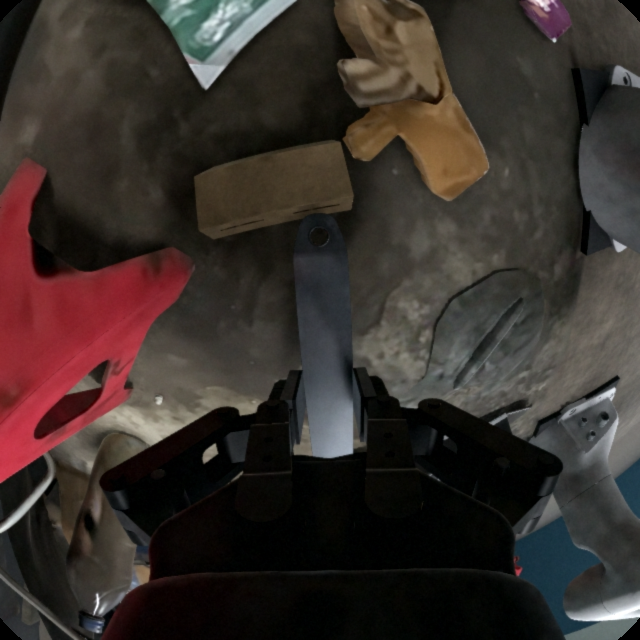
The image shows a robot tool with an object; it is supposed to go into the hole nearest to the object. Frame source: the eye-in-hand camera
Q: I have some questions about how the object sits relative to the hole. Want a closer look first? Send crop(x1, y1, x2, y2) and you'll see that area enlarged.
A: crop(230, 130, 470, 370)
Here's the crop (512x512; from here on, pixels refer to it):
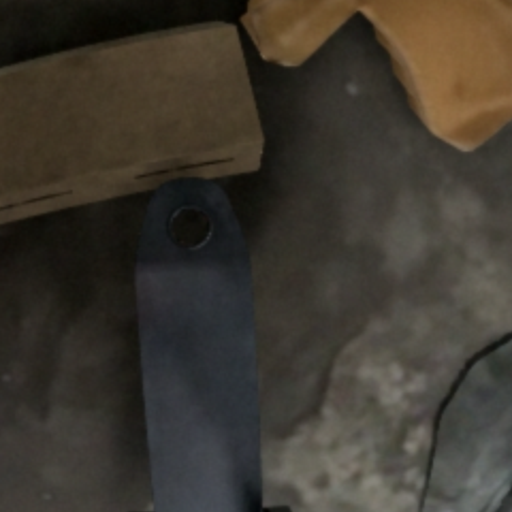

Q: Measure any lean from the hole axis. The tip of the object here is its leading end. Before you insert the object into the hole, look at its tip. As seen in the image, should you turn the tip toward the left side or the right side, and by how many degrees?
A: The left side, 7.2 degrees

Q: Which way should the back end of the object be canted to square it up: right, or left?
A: It should be canted right.

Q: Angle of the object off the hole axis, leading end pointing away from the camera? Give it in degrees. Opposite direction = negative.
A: -10.0

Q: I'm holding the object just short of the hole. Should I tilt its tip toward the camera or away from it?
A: Away from the camera.

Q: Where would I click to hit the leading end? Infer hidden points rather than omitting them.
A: (186, 177)

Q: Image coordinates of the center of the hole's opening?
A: (184, 167)

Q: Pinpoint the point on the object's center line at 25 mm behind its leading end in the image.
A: (194, 289)

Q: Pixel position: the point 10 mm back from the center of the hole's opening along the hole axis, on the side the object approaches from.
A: (192, 208)

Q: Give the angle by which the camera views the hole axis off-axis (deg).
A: 70.3

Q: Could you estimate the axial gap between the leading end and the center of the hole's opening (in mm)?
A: 3.1

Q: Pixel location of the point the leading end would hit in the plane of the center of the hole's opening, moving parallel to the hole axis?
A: (184, 164)
